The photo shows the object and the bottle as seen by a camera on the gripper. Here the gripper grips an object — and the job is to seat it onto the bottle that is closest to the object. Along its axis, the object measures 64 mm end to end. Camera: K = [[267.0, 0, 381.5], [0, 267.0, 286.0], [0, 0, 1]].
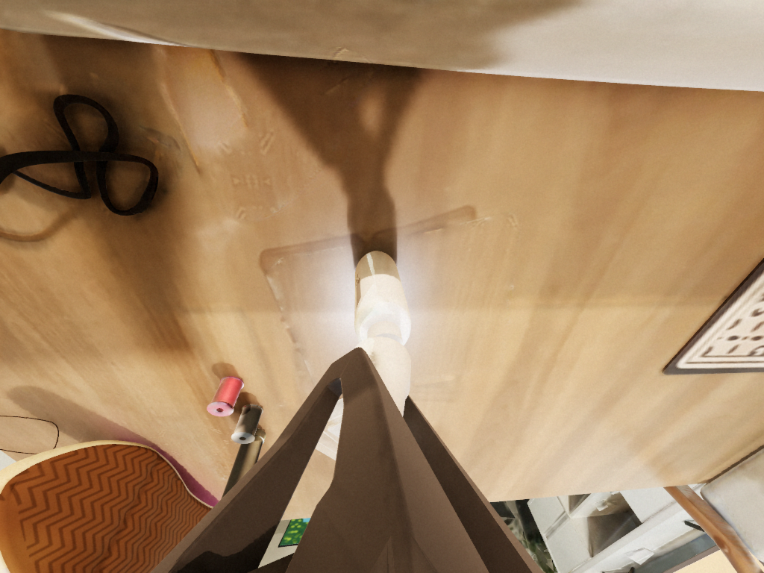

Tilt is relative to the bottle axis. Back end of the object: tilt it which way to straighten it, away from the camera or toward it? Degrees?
Away from the camera, 5°
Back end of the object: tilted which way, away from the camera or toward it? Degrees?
Toward the camera, 5°
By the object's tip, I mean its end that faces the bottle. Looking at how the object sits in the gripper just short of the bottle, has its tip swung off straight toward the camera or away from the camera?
Its tip has swung 5° away from the camera.
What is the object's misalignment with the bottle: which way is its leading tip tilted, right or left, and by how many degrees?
Right, 10 degrees
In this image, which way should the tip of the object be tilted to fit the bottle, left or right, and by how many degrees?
Left, 10 degrees
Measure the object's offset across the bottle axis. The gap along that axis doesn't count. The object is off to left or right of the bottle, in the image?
Left
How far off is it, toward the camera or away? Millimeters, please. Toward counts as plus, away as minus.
+2.1 mm
